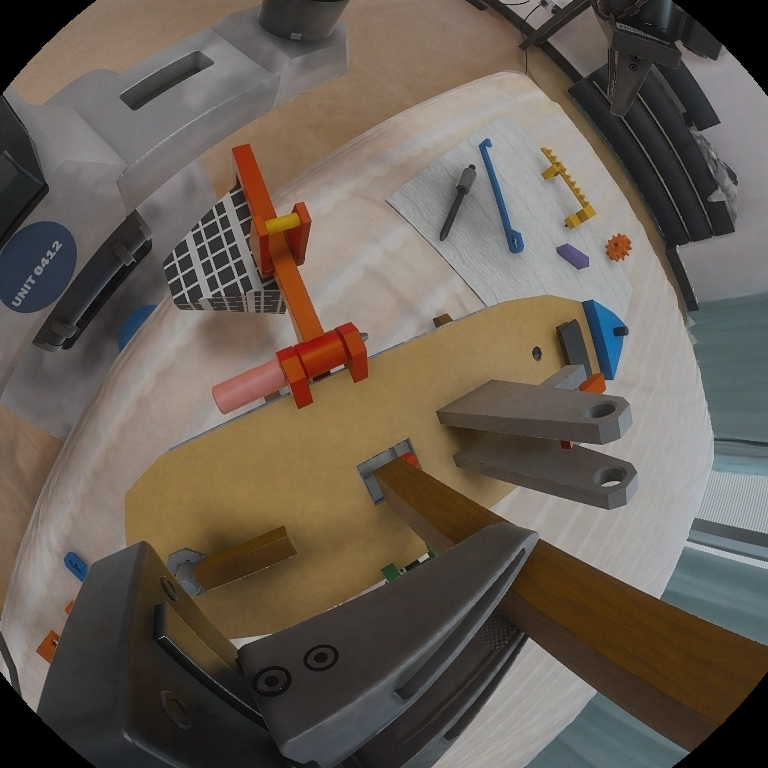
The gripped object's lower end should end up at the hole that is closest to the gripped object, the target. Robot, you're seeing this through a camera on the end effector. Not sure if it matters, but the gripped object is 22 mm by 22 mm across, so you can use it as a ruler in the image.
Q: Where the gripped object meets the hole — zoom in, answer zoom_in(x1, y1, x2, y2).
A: zoom_in(350, 350, 510, 510)
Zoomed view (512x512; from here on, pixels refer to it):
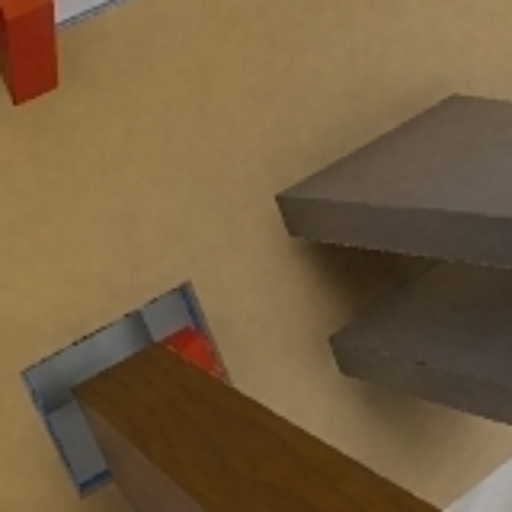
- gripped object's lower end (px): [153, 408]
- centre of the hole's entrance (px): [135, 390]
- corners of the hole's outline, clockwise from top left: [20, 372], [188, 281], [239, 405], [81, 498]
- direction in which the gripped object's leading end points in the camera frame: [-0.34, -0.04, 0.94]
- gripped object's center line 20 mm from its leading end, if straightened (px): [209, 442]
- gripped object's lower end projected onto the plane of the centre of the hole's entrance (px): [146, 404]

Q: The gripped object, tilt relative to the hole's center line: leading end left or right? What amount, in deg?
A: 2 degrees right

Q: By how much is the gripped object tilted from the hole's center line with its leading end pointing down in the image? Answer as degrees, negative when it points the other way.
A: -3

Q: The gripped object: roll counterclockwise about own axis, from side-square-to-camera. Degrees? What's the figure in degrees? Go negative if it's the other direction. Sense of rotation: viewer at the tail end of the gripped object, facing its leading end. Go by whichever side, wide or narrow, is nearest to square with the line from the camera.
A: -25

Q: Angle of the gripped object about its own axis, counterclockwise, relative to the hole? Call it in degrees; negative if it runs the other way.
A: 1

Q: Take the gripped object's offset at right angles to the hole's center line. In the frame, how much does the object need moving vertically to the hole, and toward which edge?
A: 2.5 mm, toward the top edge

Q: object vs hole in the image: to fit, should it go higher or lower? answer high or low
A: high
